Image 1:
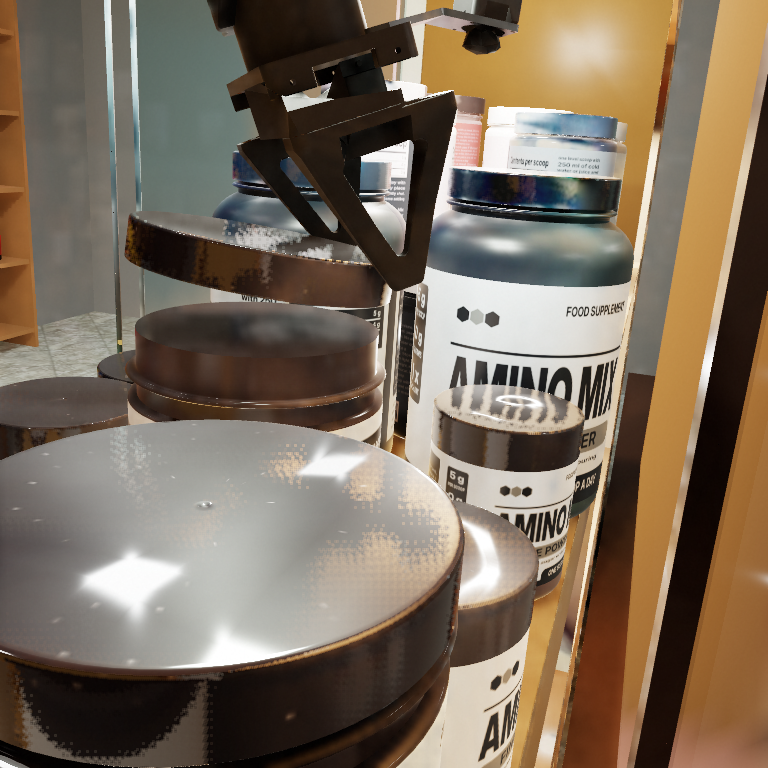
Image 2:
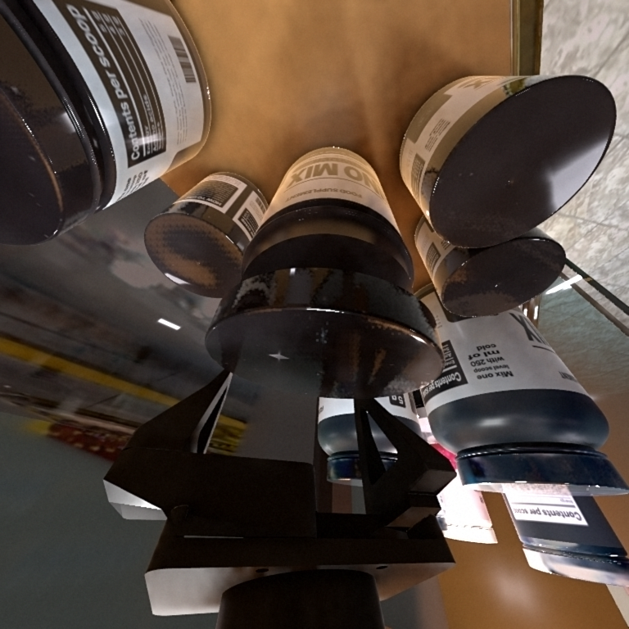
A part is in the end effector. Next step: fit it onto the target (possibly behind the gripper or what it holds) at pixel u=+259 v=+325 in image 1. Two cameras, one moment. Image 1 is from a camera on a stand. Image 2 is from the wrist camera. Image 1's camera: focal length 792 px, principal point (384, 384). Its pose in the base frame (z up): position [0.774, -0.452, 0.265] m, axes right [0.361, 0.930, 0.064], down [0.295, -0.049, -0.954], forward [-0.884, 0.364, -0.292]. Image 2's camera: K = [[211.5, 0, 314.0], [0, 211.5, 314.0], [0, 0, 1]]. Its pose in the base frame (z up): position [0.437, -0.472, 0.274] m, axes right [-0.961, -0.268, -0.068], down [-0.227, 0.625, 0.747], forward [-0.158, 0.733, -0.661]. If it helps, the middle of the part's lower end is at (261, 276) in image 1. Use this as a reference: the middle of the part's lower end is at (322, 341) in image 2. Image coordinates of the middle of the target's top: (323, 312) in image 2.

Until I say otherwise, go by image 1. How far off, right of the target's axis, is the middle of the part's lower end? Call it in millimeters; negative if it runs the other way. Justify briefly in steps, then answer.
Leading end at (261, 276), target at (259, 325)
Gap along the axis ≈ 23.7 mm
Pushed straight on, it lands at (260, 325)
Its miss has a component of 0.4 px right
Scale that way ≈ 2.11 px/mm
Offset = 0.4 / 2.11 = 0.2 mm
Answer: +0.2
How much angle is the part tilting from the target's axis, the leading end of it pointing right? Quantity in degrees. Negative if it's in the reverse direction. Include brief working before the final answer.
Leading end at (261, 276)
10 mm back along its center line: (264, 255)
If it were straight, that would be at (261, 255)
The difference has a component of 2.9 px right
At about 2.16 px/mm, that's 2.9 / 2.16 = 1.3 mm
Its rear end leans asin(1.3 / 10) = 7° that way, so its leading end points left
Answer: -7
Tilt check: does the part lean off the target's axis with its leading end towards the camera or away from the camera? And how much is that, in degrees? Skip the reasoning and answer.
Towards, 2°
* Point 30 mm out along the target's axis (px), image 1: (260, 263)
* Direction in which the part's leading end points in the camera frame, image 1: [-0.19, 0.95, 0.24]
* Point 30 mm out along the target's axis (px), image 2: (321, 350)
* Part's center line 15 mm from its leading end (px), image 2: (320, 365)
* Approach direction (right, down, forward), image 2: [0.07, -0.75, 0.66]
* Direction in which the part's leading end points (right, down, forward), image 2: [0.10, -0.83, 0.55]
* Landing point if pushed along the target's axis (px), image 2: (323, 313)
